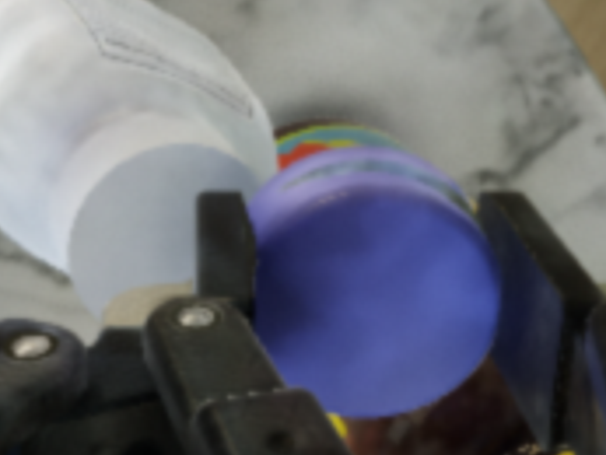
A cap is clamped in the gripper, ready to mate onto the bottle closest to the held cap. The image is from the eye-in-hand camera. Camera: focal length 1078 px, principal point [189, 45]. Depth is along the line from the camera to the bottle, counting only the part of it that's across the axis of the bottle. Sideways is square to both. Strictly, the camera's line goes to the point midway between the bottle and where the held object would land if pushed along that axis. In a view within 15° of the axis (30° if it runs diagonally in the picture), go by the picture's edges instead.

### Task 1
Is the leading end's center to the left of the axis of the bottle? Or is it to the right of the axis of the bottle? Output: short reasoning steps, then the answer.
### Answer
Leading end at [356, 257], bottle at [174, 244]
Gap along the axis ≈ 14.3 mm
Pushed straight on, it lands at [320, 218]
Its miss has a component of 133.4 px to the right
Scale that way ≈ 6.05 px/mm
Offset = 133.4 / 6.05 = 22.0 mm
=> right
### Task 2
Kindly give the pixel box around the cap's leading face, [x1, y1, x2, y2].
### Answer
[230, 143, 480, 360]
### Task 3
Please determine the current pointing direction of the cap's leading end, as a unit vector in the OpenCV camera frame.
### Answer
[-0.01, -0.38, 0.93]
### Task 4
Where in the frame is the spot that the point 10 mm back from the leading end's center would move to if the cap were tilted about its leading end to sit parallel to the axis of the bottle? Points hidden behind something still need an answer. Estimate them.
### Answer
[384, 288]
